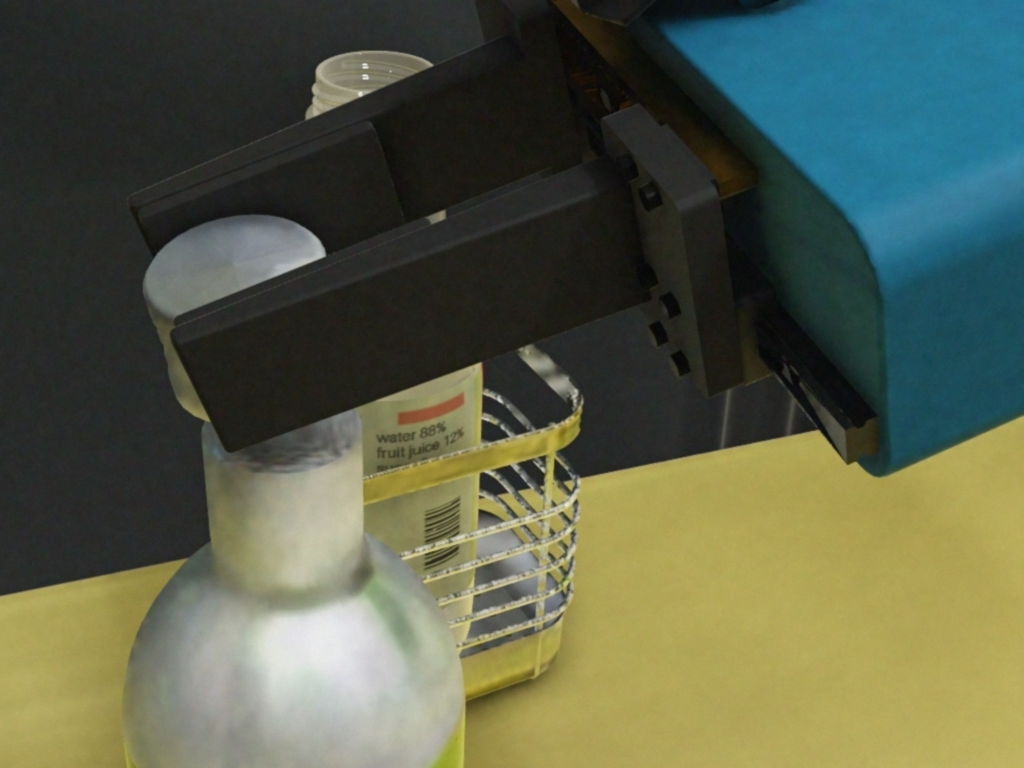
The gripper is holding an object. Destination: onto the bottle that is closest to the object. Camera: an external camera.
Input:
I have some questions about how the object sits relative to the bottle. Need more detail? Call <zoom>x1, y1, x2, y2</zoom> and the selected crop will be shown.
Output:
<zoom>80, 180, 420, 520</zoom>
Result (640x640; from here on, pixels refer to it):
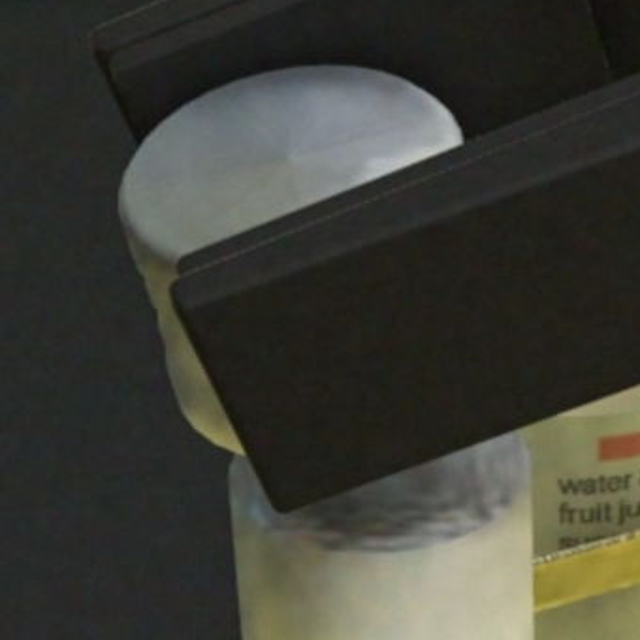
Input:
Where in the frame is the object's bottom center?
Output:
(340, 361)
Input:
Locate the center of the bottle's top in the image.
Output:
(380, 469)
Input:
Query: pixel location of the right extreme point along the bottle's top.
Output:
(531, 460)
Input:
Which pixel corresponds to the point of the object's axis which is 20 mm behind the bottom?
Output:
(293, 180)
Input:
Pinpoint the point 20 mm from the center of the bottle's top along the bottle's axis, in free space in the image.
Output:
(371, 277)
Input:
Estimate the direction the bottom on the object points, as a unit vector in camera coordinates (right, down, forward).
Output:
[0.08, 0.75, 0.65]
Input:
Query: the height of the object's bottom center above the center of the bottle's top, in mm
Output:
11.0 mm
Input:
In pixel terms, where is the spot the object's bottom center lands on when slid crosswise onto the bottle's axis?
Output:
(375, 366)
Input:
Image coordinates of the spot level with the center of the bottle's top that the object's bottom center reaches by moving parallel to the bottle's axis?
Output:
(346, 463)
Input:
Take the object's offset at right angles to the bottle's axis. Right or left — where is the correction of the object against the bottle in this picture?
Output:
Right
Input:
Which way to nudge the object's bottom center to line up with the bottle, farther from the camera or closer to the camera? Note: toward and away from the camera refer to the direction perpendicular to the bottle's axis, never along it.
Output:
Closer
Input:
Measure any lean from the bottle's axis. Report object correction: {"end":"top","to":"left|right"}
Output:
{"end":"top","to":"right"}
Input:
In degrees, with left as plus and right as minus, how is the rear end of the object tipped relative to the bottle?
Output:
+8°
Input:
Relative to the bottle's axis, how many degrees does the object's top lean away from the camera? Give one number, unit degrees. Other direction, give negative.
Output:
-8
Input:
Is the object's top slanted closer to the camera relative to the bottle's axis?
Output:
Yes
